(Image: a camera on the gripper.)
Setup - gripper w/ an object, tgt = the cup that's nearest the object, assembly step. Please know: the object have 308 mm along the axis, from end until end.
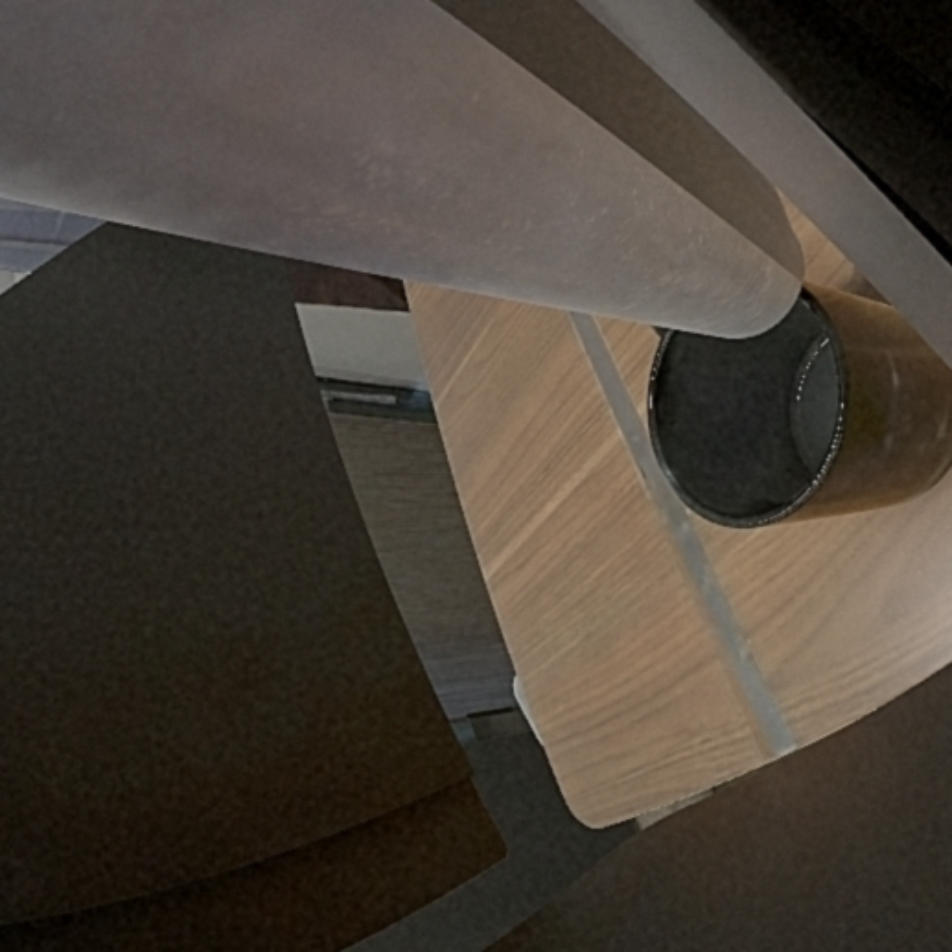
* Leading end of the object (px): (736, 269)
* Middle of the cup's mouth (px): (734, 397)
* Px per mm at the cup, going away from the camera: 2.2
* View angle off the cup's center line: 41°
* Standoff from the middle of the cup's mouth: 14 mm
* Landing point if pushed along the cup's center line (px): (763, 276)
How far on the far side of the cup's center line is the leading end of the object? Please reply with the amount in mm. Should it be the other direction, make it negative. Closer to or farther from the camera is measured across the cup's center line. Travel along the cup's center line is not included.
-4
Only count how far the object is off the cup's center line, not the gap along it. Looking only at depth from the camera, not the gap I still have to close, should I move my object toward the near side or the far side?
Toward the far side.
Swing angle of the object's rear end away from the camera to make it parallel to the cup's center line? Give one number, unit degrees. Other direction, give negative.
28
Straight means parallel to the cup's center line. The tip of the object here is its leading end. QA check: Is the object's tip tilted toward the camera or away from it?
The tip is tilted 28° away from the camera.
